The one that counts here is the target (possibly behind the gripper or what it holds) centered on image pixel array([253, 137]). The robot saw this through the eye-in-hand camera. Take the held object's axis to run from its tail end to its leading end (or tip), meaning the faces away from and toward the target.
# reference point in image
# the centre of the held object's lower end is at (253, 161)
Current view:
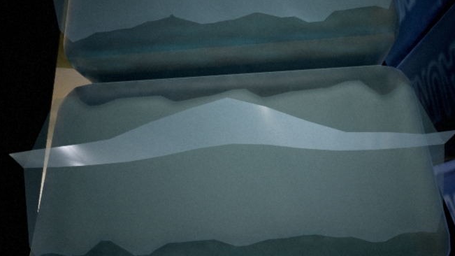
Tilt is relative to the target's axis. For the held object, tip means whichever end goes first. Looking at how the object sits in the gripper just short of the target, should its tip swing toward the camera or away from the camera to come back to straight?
Its tip should swing 6° toward the camera.
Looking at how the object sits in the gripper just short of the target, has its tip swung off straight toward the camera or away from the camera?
Its tip has swung 6° away from the camera.
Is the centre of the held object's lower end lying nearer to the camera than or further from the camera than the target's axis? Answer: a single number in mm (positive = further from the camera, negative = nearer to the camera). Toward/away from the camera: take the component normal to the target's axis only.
0.7
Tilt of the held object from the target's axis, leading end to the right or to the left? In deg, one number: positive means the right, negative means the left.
1
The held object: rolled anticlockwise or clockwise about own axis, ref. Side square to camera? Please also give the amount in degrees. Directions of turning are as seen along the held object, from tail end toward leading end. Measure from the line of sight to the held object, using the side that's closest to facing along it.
Anticlockwise, 3°
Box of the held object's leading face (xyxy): [63, 55, 404, 202]
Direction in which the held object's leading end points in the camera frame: [-0.05, -0.91, 0.42]
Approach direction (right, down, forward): [-0.07, -0.94, 0.33]
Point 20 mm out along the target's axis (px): (258, 218)
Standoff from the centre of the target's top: 6.1 mm
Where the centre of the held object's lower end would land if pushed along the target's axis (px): (252, 138)
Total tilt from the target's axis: 6°
